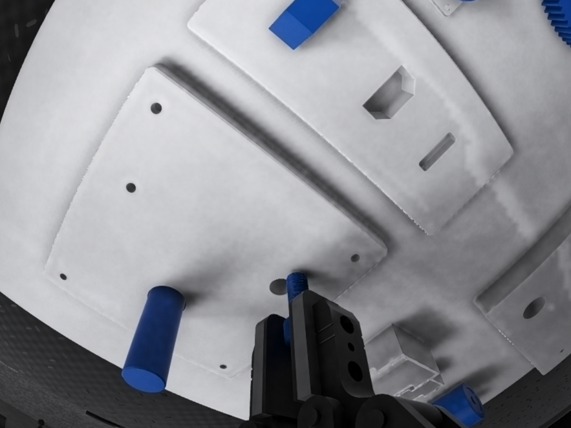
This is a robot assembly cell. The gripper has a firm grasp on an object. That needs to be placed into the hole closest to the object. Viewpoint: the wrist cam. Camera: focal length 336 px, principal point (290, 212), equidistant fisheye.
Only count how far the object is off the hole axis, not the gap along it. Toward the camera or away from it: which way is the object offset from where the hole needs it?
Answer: Toward
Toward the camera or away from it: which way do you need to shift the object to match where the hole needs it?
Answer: Away
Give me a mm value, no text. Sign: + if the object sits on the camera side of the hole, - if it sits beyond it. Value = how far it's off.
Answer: 5
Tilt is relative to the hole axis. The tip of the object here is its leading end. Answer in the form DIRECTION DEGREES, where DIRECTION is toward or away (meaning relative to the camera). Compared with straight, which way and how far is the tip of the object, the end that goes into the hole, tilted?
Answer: toward 11
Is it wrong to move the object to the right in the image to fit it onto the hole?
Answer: Yes
